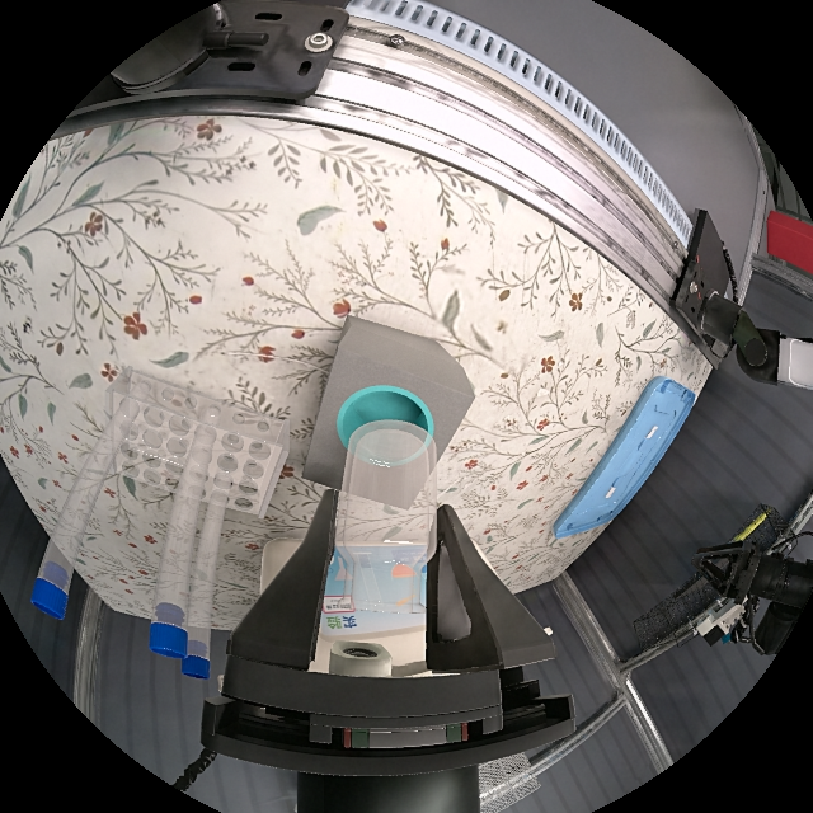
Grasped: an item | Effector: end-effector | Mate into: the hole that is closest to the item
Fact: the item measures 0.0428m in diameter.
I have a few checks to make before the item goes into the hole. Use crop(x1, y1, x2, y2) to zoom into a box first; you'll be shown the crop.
crop(210, 330, 550, 670)
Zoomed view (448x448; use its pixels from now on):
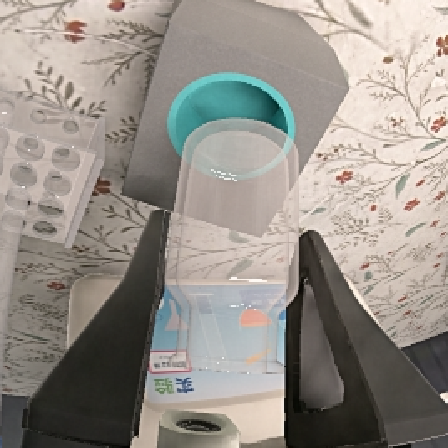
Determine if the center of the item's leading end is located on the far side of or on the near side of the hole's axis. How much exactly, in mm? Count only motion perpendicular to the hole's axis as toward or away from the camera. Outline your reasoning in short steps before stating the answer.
Leading end at x=241, y=145, hole at x=230, y=130
Gap along the axis ≈ 8.1 mm
Pushed straight in, it lands at x=242, y=133
Its miss has a component of 1.3 px to the far side
Scale that way ≈ 2.1 px/mm
Offset = 1.3 / 2.1 = 0.6 mm
Answer: 0.6 mm to the far side
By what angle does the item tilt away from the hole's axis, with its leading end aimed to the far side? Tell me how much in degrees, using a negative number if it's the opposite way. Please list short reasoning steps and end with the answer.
If it were straight, the item would be seen about 36° from end-on
It's seen about 59° from end-on
Its rear end leans 59 - 36 = 23° to the far side, so its leading end points to the near side
Answer: -23
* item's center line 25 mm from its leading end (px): x=236, y=207
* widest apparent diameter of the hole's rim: 113 px
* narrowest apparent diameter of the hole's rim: 93 px
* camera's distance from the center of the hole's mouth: 16.0 cm
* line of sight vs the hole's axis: 34°
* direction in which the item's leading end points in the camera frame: [0.04, -0.79, 0.61]
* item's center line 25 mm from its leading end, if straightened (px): x=237, y=190
